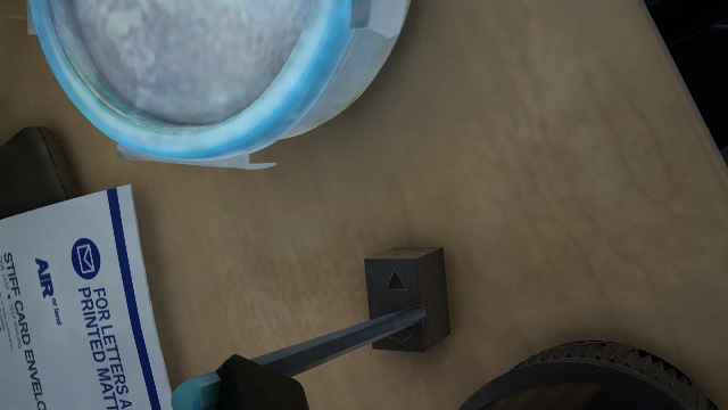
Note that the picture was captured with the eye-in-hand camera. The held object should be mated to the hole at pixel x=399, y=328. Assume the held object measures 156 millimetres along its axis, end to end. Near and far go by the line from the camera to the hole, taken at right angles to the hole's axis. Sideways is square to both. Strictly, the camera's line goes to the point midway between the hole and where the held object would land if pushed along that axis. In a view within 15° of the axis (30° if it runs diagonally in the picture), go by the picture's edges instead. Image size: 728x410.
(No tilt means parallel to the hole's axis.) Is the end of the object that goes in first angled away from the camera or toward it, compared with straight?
away
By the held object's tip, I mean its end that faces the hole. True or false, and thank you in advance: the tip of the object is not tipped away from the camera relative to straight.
False
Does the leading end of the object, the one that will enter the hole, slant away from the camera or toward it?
away
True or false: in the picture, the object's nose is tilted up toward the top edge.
False
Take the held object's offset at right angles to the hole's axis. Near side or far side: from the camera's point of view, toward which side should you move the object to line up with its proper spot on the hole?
Far side
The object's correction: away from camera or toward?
Away from the camera.
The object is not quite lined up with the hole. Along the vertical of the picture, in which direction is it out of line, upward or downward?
Upward
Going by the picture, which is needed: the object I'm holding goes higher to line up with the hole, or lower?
lower
